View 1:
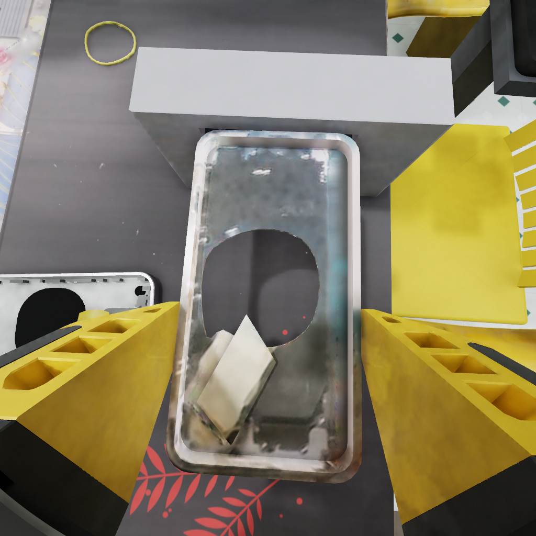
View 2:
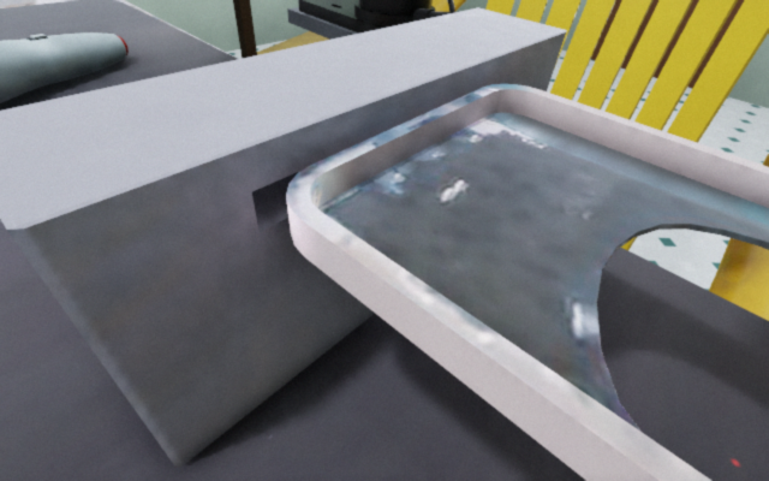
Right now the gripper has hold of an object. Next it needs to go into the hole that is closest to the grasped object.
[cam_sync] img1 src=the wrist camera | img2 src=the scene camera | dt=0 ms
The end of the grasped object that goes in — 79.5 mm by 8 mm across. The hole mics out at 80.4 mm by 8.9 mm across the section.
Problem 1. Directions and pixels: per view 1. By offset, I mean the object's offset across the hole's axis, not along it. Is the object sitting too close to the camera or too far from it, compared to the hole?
Too close

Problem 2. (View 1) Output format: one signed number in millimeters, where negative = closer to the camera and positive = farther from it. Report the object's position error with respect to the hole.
-2
